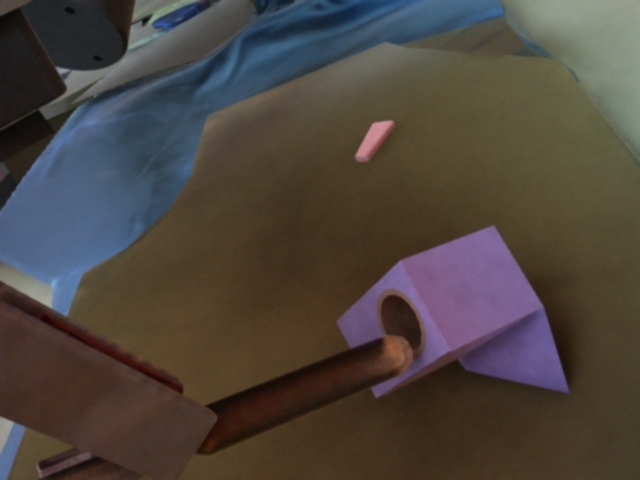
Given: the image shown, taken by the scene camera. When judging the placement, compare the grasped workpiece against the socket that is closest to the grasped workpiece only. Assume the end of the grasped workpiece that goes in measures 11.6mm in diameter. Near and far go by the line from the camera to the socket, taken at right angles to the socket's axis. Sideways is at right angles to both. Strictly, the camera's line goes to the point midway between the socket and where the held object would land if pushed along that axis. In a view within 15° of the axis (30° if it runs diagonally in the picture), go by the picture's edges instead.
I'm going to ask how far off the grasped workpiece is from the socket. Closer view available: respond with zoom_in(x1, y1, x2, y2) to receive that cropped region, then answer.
zoom_in(270, 240, 470, 440)
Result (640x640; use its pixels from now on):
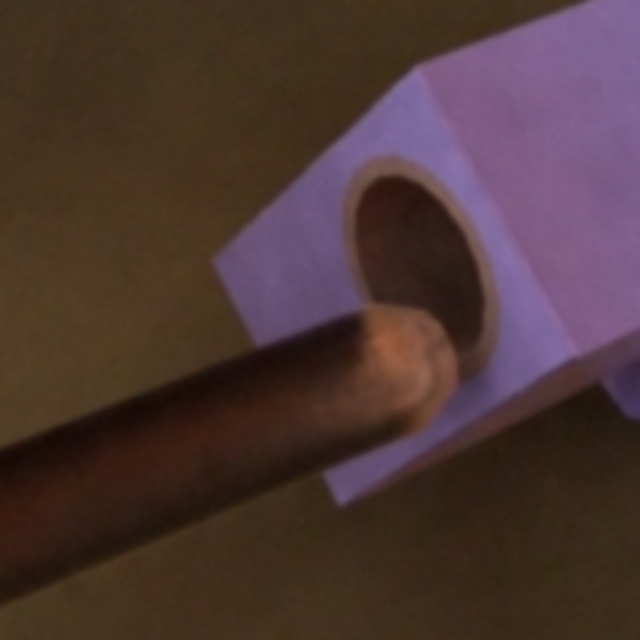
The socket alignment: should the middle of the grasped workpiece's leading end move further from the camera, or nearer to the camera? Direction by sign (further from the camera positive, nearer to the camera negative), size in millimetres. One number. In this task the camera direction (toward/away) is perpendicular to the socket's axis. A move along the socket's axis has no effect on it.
1.4
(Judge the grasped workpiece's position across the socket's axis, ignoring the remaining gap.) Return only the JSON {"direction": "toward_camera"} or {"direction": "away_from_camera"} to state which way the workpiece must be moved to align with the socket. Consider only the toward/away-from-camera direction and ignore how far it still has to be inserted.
{"direction": "away_from_camera"}
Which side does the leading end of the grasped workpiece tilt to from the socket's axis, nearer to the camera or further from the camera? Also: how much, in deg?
Nearer, 4°
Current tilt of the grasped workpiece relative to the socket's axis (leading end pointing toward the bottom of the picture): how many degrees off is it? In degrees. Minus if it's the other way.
2
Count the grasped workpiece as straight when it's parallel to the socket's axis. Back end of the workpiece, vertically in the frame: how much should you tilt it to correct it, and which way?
2°, down
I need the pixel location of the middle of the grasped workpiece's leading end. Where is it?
x=431, y=352
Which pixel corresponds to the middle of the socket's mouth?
x=417, y=269
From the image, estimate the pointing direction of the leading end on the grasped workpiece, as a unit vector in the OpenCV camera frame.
[0.86, -0.26, 0.44]
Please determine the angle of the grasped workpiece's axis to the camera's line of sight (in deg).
61°
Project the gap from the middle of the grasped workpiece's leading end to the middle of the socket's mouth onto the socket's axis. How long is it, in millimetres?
3.3 mm
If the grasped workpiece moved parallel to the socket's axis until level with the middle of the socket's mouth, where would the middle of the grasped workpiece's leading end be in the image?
x=459, y=339
